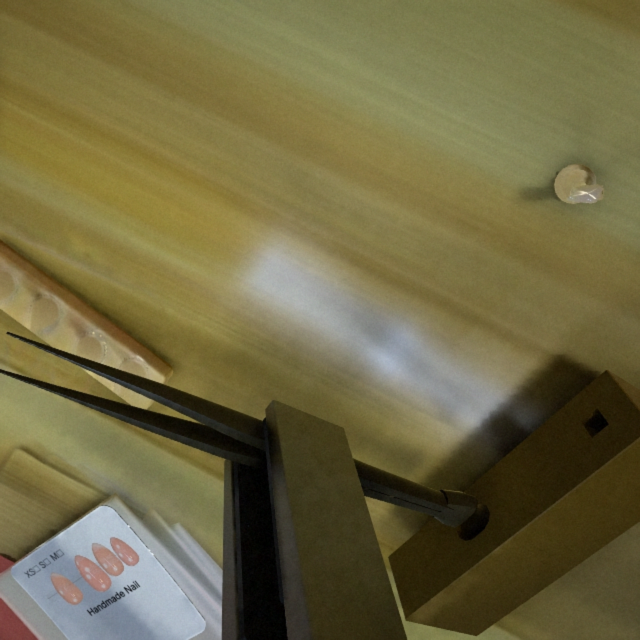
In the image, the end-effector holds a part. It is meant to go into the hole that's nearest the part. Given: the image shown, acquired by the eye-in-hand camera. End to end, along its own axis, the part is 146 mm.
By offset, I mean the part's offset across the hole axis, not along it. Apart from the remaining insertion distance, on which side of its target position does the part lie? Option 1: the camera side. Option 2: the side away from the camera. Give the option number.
1
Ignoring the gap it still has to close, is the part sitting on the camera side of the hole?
Yes
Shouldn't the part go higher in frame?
No
